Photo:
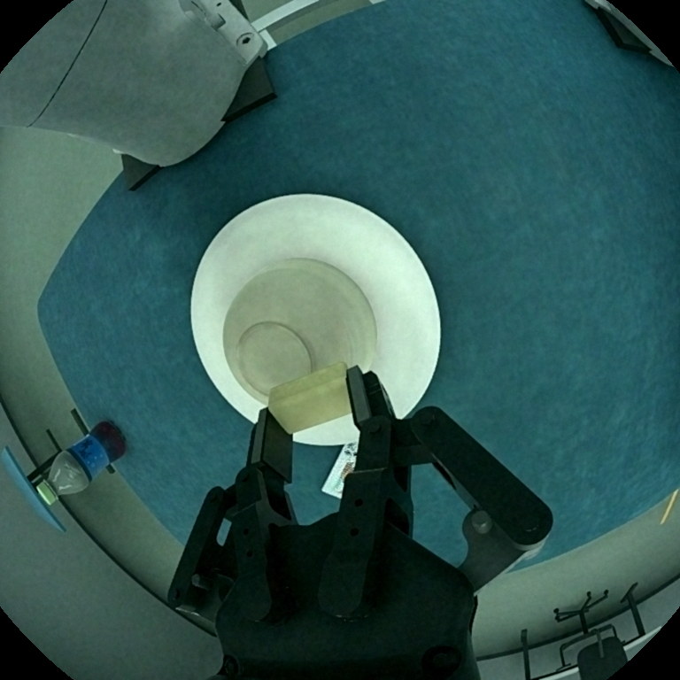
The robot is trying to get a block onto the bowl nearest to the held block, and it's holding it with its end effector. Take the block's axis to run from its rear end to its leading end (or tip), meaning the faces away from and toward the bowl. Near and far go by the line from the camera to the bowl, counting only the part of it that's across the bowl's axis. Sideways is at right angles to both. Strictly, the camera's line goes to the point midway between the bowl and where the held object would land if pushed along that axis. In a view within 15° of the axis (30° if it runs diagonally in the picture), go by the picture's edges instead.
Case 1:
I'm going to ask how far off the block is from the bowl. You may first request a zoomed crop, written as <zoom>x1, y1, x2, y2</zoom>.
<zoom>150, 190, 460, 500</zoom>
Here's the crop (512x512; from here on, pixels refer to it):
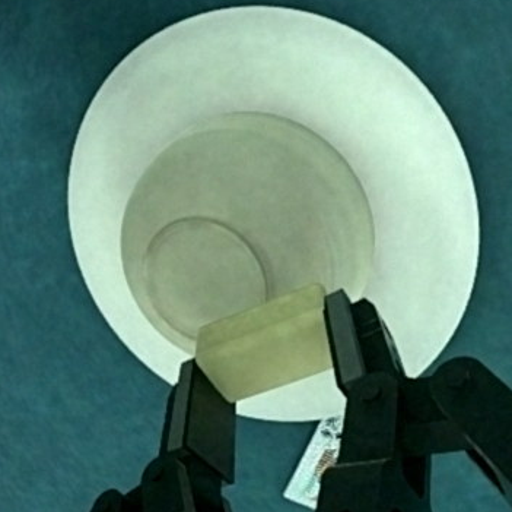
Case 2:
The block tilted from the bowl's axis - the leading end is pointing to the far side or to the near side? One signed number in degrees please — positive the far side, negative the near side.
-1.0
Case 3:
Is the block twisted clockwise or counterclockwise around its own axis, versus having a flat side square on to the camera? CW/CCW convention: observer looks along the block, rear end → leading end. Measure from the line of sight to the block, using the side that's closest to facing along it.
Counterclockwise
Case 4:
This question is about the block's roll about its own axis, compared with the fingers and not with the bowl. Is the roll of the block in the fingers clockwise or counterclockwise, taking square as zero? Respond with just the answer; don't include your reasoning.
Clockwise
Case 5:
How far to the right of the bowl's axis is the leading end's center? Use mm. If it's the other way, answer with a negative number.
+27.4
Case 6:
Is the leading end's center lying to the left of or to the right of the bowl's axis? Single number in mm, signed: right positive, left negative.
+27.4
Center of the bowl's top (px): [201, 284]
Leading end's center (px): [270, 328]
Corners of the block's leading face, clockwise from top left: [193, 326], [319, 277], [345, 328], [228, 371]
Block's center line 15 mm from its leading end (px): [274, 363]
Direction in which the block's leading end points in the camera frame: [-0.13, -0.56, 0.82]
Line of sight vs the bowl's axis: 33.7°
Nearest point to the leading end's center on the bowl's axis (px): [179, 306]
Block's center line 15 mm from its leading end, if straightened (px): [256, 352]
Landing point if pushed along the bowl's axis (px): [285, 303]
